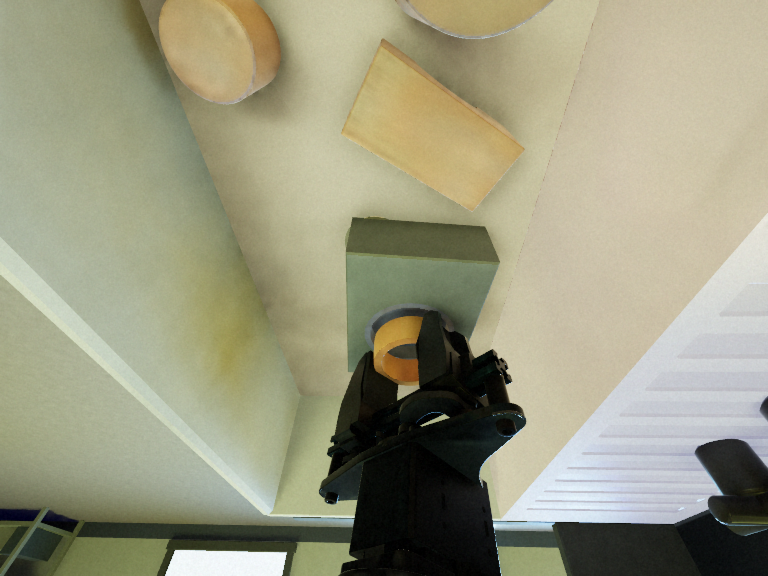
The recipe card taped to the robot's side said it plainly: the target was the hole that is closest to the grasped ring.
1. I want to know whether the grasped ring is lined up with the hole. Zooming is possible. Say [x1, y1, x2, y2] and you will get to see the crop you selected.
[310, 280, 470, 440]
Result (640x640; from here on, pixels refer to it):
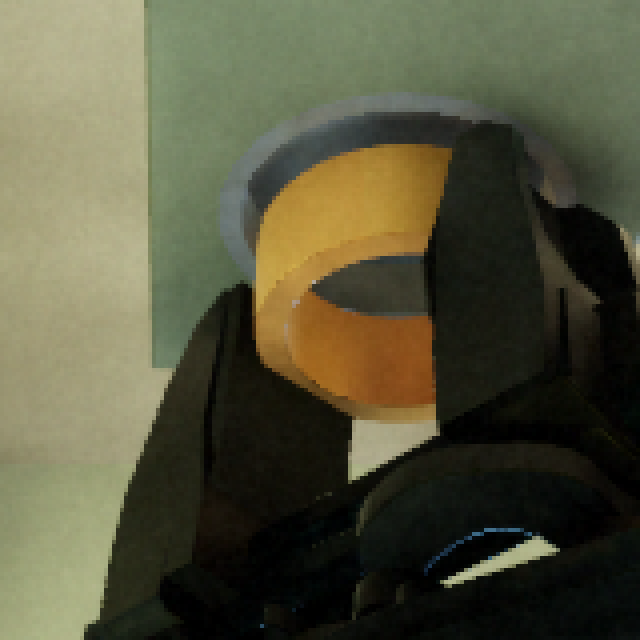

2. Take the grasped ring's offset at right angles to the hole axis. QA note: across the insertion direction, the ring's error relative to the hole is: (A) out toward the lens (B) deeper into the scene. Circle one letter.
B

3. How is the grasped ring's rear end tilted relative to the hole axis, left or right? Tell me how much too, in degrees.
right, 1 degree

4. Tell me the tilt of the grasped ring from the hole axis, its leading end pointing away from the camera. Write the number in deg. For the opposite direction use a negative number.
3

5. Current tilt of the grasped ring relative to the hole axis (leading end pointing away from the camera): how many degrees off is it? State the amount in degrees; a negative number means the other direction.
3

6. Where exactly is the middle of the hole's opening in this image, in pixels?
(396, 220)

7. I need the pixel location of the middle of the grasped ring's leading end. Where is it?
(400, 246)

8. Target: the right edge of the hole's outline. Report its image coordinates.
(555, 214)

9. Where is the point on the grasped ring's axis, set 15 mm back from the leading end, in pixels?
(406, 331)

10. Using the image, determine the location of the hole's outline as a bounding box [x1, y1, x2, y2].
[240, 111, 555, 313]

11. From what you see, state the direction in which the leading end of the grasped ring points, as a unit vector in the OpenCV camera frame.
[0.01, -0.63, 0.78]

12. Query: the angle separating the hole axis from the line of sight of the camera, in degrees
50 degrees

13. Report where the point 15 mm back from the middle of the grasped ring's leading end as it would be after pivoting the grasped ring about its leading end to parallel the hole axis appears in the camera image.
(404, 335)

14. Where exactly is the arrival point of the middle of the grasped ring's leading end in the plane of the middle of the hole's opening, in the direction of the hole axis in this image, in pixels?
(399, 232)
